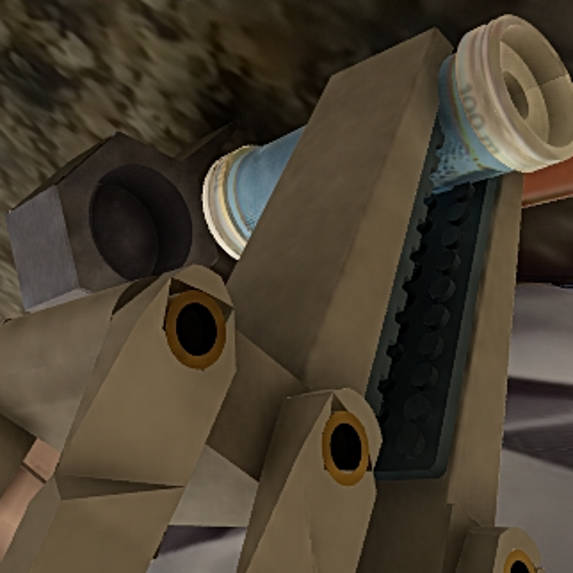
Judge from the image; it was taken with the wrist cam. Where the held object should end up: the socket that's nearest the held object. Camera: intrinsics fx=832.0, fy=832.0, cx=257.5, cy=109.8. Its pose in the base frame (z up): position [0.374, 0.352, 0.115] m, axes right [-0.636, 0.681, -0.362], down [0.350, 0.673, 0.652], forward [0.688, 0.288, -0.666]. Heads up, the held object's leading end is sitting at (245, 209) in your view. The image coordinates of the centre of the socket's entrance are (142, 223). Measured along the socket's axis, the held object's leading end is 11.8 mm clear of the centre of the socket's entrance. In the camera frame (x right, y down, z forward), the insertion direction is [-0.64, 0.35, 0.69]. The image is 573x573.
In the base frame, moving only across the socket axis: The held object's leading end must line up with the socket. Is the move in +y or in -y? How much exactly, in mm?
-y, 11.3 mm

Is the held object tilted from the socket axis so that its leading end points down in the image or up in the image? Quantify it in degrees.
0°

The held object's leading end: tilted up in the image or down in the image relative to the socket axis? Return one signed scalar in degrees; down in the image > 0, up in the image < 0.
0

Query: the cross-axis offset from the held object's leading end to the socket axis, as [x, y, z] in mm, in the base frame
[0.0, -11.3, 9.0]

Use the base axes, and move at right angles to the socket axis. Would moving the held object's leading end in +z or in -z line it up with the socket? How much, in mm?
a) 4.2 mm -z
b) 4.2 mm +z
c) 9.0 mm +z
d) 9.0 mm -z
c

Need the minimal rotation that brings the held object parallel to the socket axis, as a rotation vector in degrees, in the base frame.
[0, 0, 1]

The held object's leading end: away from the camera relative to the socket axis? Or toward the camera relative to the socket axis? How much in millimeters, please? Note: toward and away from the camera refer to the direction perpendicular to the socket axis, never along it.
Away, 13.4 mm

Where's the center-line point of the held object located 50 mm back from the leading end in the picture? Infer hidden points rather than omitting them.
(472, 114)

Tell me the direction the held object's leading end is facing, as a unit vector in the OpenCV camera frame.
[-0.64, 0.34, 0.68]

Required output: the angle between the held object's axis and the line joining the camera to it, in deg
43°

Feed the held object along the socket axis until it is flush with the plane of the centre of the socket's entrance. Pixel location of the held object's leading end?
(206, 225)
